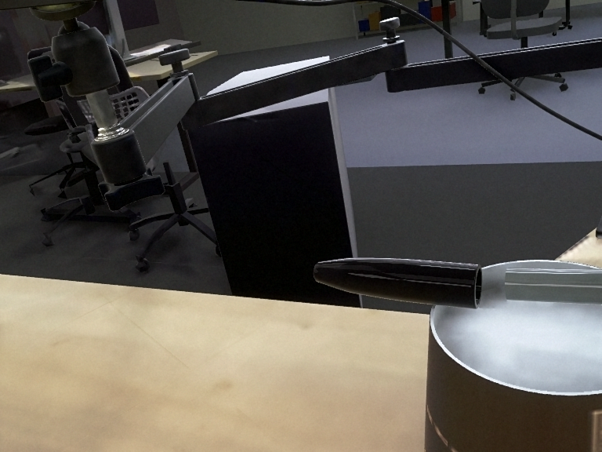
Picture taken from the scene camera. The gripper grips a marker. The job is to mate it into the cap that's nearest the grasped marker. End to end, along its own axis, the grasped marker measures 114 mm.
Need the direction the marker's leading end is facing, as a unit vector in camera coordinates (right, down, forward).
[-0.87, 0.02, 0.50]
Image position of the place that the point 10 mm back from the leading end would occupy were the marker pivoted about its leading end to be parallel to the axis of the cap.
(547, 287)
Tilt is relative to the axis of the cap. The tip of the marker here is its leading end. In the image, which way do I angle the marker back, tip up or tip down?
Tip up
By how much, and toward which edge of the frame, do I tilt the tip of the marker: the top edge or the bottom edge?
3° toward the top edge
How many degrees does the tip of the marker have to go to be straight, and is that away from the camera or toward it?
3°, toward the camera
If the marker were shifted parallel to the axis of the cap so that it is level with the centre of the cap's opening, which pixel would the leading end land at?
(478, 281)
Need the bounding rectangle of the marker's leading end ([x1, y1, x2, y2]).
[504, 267, 510, 300]
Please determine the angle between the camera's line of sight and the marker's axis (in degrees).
81
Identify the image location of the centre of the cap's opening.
(478, 286)
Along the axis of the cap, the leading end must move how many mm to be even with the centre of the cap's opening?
7.7 mm
